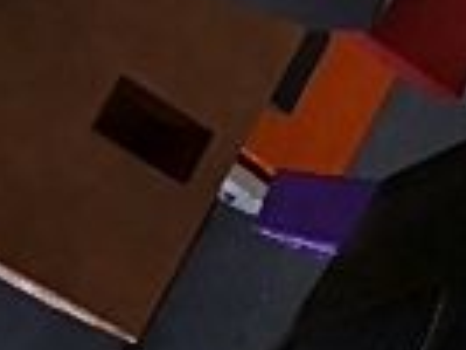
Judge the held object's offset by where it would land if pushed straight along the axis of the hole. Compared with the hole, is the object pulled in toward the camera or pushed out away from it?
Pushed out

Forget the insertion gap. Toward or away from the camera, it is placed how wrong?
Too far away from the camera

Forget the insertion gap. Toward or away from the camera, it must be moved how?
Toward the camera

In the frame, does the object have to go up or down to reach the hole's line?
It has to go up in the frame.

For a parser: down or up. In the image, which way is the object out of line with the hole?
down

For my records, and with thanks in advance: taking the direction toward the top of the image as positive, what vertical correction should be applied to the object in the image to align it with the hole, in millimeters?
+5.2 mm

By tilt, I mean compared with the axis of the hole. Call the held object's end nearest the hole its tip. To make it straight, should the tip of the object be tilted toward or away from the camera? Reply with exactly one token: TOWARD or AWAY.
TOWARD

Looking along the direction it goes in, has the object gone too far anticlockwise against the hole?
Yes

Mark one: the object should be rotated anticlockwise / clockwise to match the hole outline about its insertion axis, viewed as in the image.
clockwise
